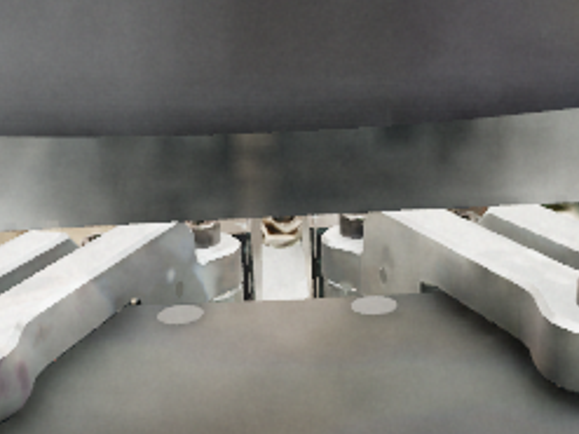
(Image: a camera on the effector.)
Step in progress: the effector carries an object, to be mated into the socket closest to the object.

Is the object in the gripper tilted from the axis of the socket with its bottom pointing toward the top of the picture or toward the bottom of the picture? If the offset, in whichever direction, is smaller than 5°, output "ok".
up
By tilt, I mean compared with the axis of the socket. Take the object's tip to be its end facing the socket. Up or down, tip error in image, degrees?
Up 13.3°
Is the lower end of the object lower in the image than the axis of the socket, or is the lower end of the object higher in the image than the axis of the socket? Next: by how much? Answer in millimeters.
1.6 mm higher
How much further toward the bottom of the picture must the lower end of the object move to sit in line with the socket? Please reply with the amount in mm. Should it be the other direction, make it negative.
1.6
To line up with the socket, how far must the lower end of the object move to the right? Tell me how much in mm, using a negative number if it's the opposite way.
4.4
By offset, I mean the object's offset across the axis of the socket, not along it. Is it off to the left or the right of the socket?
left
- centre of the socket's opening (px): (277, 254)
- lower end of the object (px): (279, 217)
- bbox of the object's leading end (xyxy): [248, 187, 310, 249]
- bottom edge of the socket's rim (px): (276, 289)
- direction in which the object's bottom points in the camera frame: [-0.09, 0.13, 0.99]
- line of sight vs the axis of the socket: 23.2°
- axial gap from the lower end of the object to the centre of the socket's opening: 20.6 mm
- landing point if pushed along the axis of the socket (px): (260, 247)
